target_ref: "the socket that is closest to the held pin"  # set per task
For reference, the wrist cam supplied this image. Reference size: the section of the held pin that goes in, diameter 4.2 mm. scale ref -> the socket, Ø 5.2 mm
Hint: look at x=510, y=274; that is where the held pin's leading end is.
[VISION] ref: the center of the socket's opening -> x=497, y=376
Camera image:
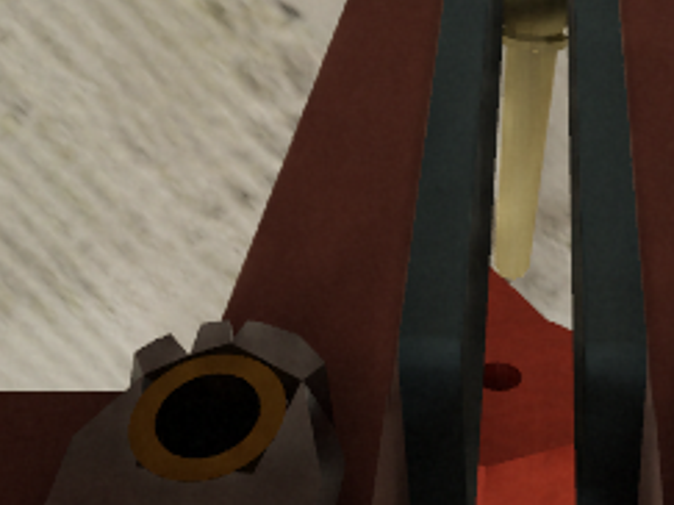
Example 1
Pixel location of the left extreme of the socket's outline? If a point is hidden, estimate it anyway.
x=472, y=374
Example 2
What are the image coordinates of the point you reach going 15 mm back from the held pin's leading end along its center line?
x=524, y=125
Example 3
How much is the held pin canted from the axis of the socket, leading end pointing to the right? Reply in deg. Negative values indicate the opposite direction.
0
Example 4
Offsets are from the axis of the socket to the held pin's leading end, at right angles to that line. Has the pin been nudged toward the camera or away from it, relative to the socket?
Toward it
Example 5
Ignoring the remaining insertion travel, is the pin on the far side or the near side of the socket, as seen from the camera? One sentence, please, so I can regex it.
It is on the near side.
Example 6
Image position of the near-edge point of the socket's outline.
x=496, y=391
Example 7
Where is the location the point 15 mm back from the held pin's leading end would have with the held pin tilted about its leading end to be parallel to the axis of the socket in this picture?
x=523, y=131
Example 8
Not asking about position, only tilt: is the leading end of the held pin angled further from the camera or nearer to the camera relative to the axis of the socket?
Nearer
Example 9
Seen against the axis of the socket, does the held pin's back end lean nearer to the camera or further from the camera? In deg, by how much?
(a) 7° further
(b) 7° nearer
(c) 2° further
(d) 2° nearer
a
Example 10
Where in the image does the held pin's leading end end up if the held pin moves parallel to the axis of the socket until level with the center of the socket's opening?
x=498, y=411
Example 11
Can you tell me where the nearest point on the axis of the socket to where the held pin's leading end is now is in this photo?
x=509, y=243
